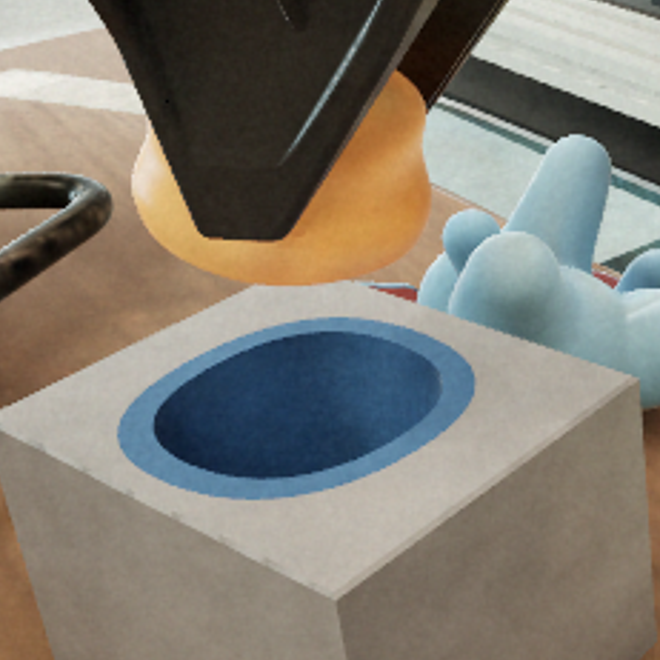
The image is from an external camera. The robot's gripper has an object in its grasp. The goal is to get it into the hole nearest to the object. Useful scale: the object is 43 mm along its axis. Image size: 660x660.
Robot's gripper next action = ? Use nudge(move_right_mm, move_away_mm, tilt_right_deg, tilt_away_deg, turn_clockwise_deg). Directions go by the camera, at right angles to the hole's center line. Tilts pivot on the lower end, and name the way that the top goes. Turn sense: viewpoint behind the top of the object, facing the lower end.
nudge(-2.5, -2.9, -10, 8, 0)
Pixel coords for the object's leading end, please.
(286,218)
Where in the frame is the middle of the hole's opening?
(300,399)
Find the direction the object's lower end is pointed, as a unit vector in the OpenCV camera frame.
[-0.18, 0.85, 0.50]
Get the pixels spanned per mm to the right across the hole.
7.2
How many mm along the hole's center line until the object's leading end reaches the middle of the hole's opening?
27.0 mm
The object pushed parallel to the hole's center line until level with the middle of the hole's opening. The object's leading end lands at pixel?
(316,386)
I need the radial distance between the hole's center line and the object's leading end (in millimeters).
3.8
